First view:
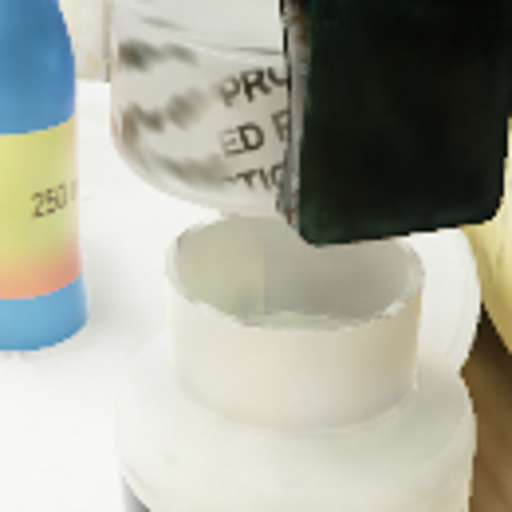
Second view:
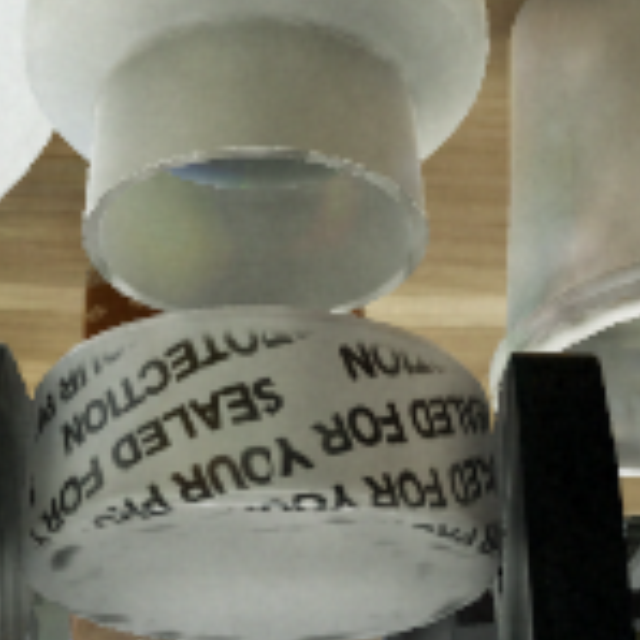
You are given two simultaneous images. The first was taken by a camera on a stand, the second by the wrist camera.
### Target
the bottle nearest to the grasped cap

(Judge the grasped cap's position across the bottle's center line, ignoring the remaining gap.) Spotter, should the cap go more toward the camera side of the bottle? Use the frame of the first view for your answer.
No
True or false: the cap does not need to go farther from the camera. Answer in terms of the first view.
False
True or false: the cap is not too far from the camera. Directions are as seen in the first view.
True
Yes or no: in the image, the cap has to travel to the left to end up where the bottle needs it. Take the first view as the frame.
No
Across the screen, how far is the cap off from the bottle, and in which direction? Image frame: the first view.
1.9 mm to the left
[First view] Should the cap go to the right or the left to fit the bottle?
It should go to the right.
